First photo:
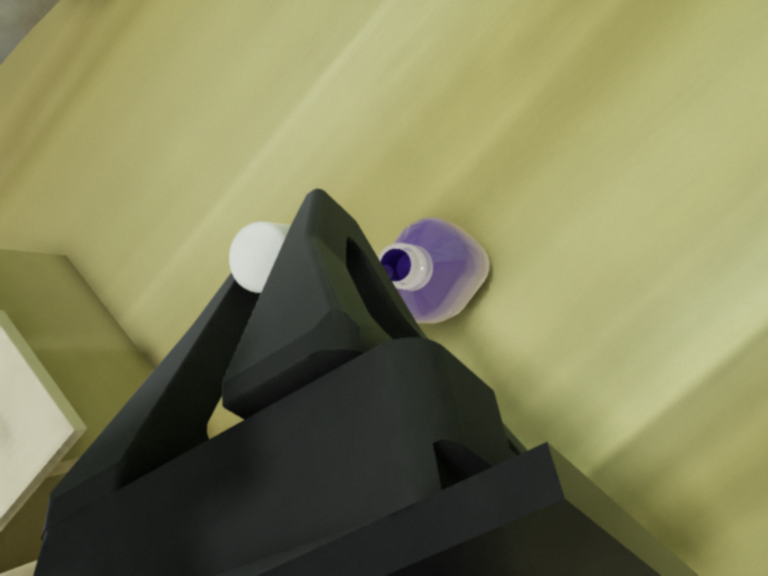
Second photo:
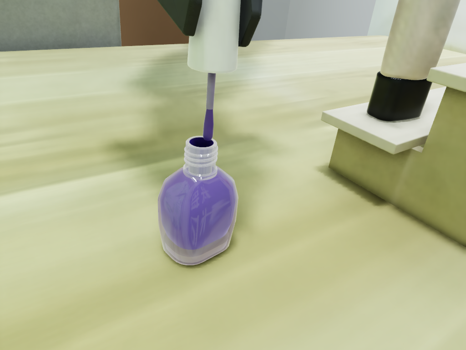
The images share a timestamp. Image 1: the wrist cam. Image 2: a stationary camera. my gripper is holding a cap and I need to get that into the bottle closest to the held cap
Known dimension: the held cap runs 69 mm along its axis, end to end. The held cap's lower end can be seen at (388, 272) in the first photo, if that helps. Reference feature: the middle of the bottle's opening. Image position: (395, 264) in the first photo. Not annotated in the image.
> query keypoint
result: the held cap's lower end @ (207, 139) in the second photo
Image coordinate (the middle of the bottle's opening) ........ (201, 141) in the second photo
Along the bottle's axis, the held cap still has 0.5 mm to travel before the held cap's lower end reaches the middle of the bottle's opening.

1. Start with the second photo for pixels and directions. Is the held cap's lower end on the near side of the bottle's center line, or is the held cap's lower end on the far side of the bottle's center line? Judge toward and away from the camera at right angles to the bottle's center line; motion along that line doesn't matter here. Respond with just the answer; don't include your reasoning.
Far side

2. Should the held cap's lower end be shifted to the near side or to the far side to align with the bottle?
Near side
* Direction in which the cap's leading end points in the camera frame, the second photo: [-0.09, 0.87, 0.49]

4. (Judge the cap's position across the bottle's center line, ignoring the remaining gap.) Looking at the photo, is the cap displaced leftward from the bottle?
No

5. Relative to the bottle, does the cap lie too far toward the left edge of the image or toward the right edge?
It lies too far toward the right edge.
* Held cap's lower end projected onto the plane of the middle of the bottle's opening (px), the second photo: (207, 140)
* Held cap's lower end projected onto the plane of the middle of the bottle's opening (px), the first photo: (389, 272)

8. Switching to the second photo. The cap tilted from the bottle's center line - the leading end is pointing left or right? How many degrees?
0.3 deg left

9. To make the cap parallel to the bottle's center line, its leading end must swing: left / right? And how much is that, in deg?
0.3 deg right
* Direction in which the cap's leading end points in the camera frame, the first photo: [0.38, 0.03, 0.92]
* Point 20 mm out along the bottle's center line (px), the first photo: (366, 259)

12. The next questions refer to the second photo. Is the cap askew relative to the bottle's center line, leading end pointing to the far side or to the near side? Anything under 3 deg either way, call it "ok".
ok
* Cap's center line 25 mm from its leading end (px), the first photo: (350, 268)
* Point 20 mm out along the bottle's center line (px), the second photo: (204, 90)
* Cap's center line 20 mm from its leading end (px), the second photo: (210, 88)
